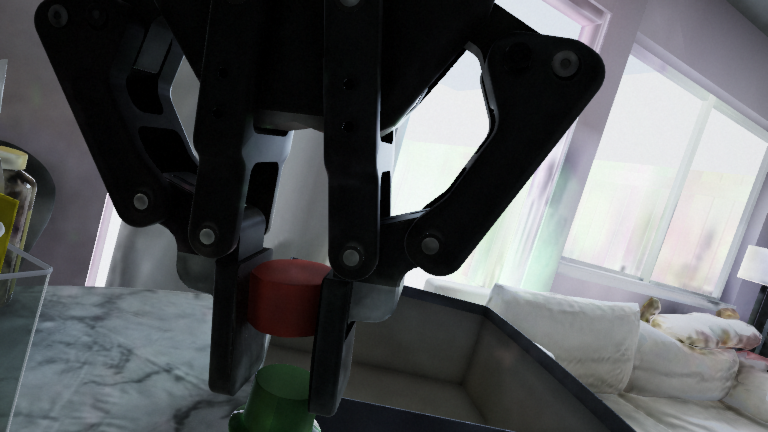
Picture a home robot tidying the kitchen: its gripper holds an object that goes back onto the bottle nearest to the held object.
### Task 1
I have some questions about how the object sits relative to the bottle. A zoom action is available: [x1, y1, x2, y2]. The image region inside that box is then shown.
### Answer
[140, 172, 400, 432]
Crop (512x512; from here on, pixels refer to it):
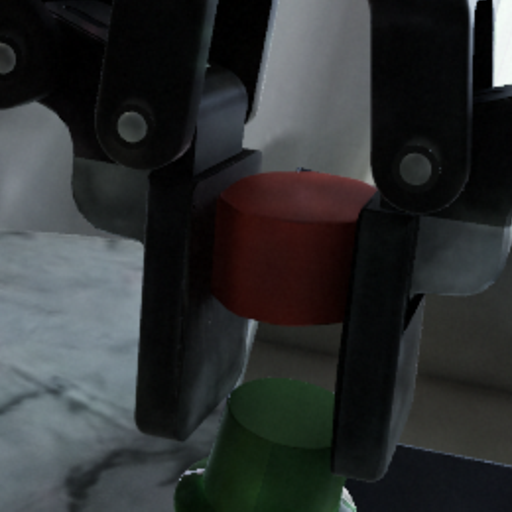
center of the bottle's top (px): x=294, y=410
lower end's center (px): x=297, y=289
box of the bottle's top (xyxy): [227, 376, 358, 449]
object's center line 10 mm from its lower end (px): x=303, y=223
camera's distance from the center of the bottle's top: 14.2 cm
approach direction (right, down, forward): [-0.29, 0.95, 0.08]
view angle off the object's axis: 66°
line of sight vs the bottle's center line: 62°
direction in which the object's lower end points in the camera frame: [-0.11, 0.98, 0.18]

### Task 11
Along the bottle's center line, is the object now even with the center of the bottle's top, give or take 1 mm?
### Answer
no
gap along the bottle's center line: 21 mm
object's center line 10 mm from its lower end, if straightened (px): x=316, y=224
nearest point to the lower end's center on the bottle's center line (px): x=331, y=284
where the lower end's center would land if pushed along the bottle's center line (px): x=259, y=422

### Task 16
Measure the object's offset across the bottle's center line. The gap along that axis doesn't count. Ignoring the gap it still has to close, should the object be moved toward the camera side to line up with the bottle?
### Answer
No

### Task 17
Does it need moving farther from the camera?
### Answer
Yes.

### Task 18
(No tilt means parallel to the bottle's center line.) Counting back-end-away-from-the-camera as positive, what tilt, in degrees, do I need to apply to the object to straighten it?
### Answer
4 degrees

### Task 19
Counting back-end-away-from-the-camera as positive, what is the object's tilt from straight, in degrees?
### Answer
-4 degrees

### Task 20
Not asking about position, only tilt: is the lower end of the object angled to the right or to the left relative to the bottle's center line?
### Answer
right

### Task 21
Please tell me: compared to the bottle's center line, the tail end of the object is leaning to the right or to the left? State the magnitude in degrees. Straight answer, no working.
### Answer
11° left

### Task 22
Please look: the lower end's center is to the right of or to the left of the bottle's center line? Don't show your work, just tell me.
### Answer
left
